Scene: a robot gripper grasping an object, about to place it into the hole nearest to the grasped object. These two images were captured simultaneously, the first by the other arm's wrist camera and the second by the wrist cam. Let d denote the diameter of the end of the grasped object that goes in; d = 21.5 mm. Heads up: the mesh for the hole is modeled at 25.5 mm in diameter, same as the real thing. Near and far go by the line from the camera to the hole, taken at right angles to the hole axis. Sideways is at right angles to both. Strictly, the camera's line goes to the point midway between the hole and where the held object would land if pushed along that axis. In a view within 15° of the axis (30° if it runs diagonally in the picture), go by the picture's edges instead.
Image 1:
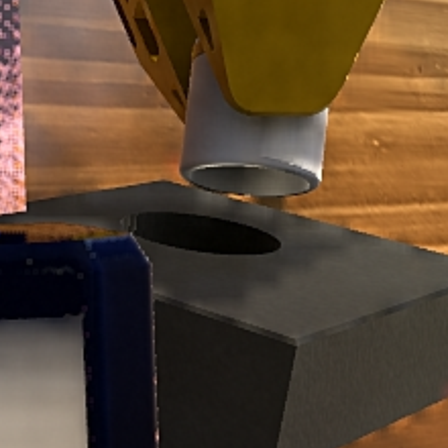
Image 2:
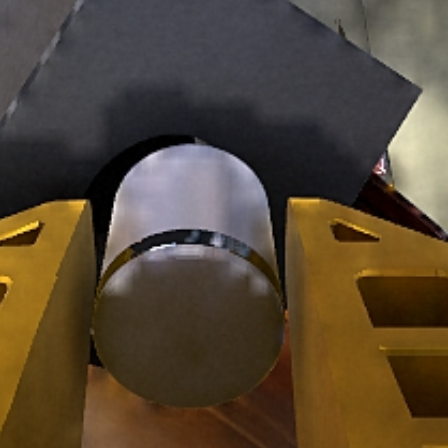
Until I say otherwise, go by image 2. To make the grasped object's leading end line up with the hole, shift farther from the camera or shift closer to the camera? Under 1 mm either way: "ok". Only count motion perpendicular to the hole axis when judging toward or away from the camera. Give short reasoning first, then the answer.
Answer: Image 2: leading end at (191, 209), hole at (156, 210)
Image 1: leading end at (248, 181), hole at (199, 232)
Let g be the gap along the axis, d the offset away from image 2's camera, and s the offset to the right in image 2
s ≈ 4.1 mm
In image 2 it looks 2.7 mm out along the axis: 0.65 g + 0.76 d - 0.02 s = 2.7
In image 1 it looks 9.0 mm out along the axis: 0.97 g - 0.13 d - 0.19 s = 9.0
Solving: g = 9.5 mm, d = -4.5 mm
Answer: Farther
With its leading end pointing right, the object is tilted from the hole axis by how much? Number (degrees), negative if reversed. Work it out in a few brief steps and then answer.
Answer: Leading end at (191, 209)
20 mm back along its center line: (189, 320)
If it were straight, that would be at (262, 307)
The difference has a component of 68.5 px left
At about 9.05 px/mm, that's 68.5 / 9.05 = 7.6 mm
Its back end leans asin(7.6 / 20) = 22° that way, so its leading end points right
Answer: 22
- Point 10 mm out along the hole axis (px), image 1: (210, 171)
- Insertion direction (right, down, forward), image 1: [-0.10, 0.95, 0.31]
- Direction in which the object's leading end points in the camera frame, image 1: [-0.14, 0.98, -0.12]
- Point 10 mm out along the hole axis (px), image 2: (182, 250)
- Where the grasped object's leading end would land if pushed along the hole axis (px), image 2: (165, 174)
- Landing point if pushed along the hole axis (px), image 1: (238, 239)
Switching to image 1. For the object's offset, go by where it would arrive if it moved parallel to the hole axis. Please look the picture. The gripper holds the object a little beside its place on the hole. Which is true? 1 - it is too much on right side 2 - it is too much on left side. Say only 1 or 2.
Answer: 1
